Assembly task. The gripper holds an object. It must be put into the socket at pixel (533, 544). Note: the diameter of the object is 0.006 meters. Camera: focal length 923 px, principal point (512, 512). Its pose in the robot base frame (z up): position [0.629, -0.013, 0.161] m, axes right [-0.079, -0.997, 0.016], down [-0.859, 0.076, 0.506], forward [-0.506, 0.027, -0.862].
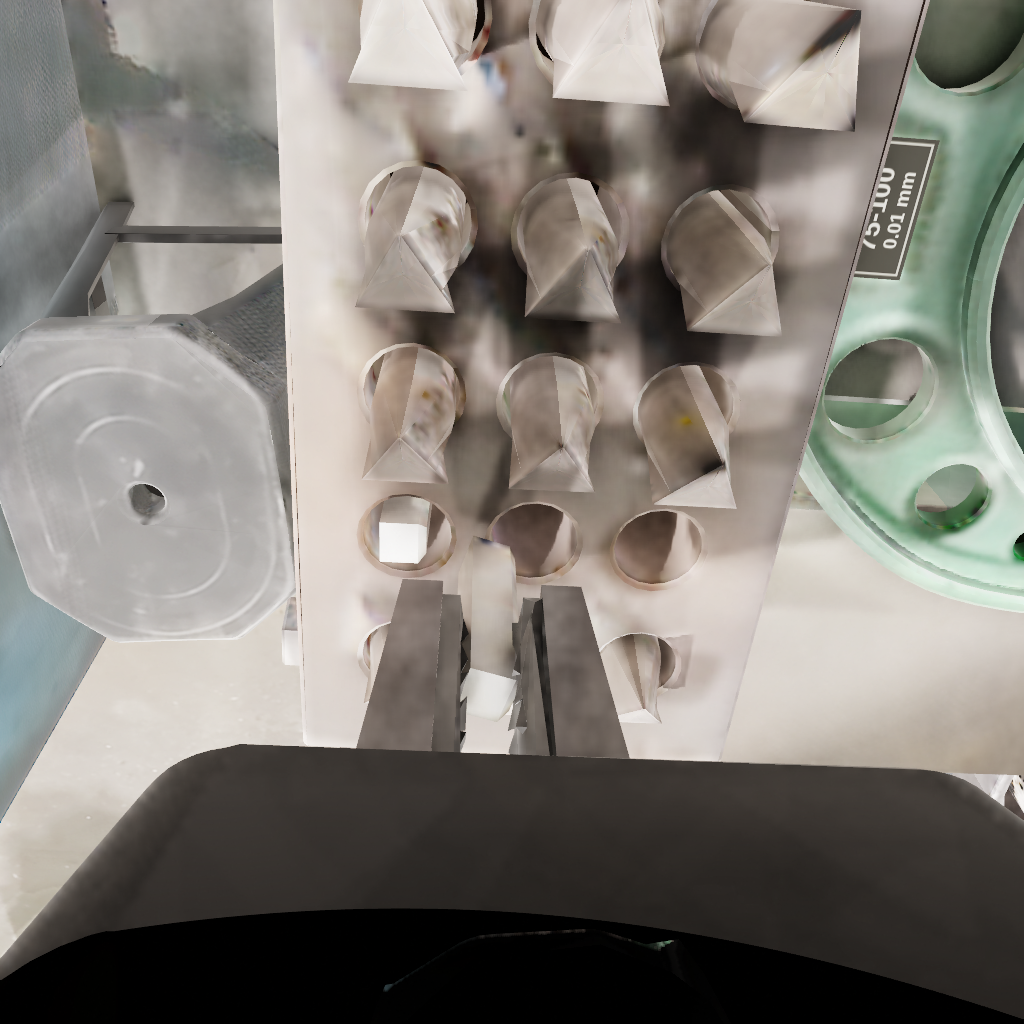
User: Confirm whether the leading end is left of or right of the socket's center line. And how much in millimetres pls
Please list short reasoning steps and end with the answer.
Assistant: Leading end at (487, 560), socket at (533, 544)
Gap along the axis ≈ 3.9 mm
Pushed straight in, it lands at (488, 544)
Its miss has a component of 45.6 px left
Scale that way ≈ 7.49 px/mm
Offset = 45.6 / 7.49 = 6.1 mm
Answer: Left, 6.1 mm
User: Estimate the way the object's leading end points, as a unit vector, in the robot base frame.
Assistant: [-0.02, 0.01, -1.00]
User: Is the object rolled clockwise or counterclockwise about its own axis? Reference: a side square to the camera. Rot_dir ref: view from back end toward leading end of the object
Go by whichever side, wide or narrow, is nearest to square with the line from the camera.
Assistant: Clockwise
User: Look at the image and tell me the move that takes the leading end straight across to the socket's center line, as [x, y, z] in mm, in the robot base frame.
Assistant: [-0.5, -6.1, 0.0]
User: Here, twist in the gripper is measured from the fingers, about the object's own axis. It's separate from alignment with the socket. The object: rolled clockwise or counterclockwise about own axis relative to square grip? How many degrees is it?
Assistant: Clockwise, 16 degrees
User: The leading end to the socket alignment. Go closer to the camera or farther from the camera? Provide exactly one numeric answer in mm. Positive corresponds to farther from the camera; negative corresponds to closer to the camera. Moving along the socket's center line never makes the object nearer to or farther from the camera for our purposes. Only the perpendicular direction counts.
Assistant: 0.2
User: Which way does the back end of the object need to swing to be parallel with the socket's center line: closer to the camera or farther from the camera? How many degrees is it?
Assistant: Farther, 1 degree
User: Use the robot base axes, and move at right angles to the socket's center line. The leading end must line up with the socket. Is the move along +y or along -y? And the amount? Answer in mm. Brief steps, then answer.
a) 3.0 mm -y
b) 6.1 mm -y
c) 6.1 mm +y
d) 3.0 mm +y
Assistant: Move right ≈ 6.1 mm, along [-0.06, -1.00, 0.00]
Move farther from the camera ≈ 0.2 mm, along [-1.00, 0.06, 0.00]
y: 6.1 × -1.0 + 0.2 × 0.06 = -6.1 mm
Answer: b
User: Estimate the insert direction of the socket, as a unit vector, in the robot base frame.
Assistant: [0.00, 0.00, -1.00]
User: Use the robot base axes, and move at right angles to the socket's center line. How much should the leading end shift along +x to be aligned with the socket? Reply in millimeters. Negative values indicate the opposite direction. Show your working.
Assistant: Move right ≈ 6.1 mm, along [-0.06, -1.00, 0.00]
Move farther from the camera ≈ 0.2 mm, along [-1.00, 0.06, 0.00]
x: 6.1 × -0.06 + 0.2 × -1.0 = -0.6 mm
Answer: -0.6
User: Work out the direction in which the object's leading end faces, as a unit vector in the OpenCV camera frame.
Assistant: [-0.02, -0.49, 0.87]
